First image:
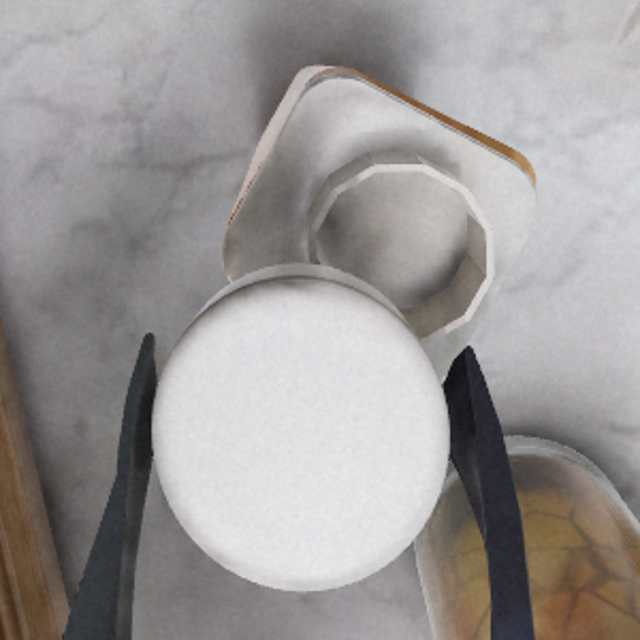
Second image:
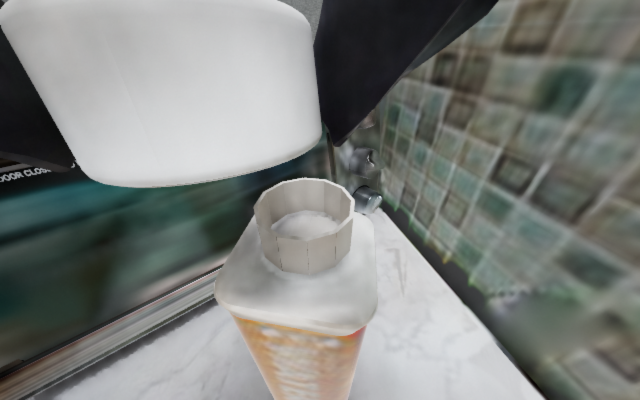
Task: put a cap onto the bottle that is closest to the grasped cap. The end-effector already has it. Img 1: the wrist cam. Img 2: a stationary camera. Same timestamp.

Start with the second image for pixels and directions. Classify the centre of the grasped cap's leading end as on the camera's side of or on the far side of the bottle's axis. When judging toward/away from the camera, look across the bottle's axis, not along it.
camera's side

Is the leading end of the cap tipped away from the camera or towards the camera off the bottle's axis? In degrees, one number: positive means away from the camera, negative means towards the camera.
-9
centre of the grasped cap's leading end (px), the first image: (300, 396)
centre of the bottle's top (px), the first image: (401, 255)
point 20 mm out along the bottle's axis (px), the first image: (416, 287)
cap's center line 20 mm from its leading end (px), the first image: (300, 437)
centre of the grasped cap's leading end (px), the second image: (222, 147)
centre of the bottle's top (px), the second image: (305, 203)
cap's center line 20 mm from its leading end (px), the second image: (190, 29)
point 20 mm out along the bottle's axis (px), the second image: (301, 153)
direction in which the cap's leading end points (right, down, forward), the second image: [0.07, 0.88, 0.47]
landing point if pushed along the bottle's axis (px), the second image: (251, 246)
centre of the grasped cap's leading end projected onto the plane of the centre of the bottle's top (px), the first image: (298, 327)

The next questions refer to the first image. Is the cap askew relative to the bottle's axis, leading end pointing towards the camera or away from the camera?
away

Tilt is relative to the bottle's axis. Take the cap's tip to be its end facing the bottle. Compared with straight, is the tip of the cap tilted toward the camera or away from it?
The tip is tilted 9° away from the camera.
